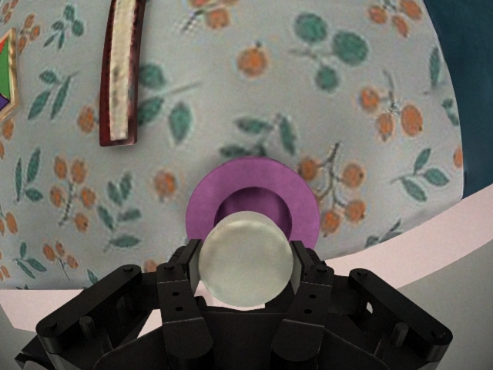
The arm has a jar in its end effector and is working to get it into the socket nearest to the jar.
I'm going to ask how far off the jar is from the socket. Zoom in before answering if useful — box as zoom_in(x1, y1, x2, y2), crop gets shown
zoom_in(140, 130, 320, 310)
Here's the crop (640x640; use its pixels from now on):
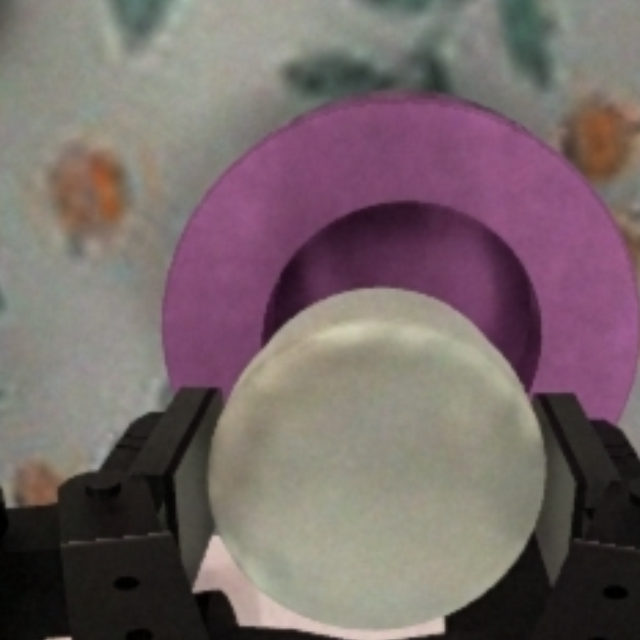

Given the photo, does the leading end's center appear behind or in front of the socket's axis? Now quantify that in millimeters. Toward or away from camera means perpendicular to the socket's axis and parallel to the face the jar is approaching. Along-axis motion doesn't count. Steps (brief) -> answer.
Leading end at (376, 419), socket at (401, 345)
Gap along the axis ≈ 19.1 mm
Pushed straight in, it lands at (379, 382)
Its miss has a component of 37.8 px away from the viewer
Scale that way ≈ 4.52 px/mm
Offset = 37.8 / 4.52 = 8.4 mm
So: behind, 8.4 mm

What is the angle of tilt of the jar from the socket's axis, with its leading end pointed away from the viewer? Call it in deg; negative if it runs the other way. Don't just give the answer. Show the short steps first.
Leading end at (376, 419)
30 mm back along its center line: (372, 493)
If it were straight, that would be at (370, 497)
The difference has a component of 3.8 px toward the viewer
At about 5.5 px/mm, that's 3.8 / 5.5 = 0.7 mm
Its rear end leans asin(0.7 / 30) = 1° that way, so its leading end points away from the viewer
So: 1

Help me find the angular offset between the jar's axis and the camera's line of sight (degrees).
23°

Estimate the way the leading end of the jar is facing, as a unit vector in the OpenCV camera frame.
[0.02, -0.15, 0.99]
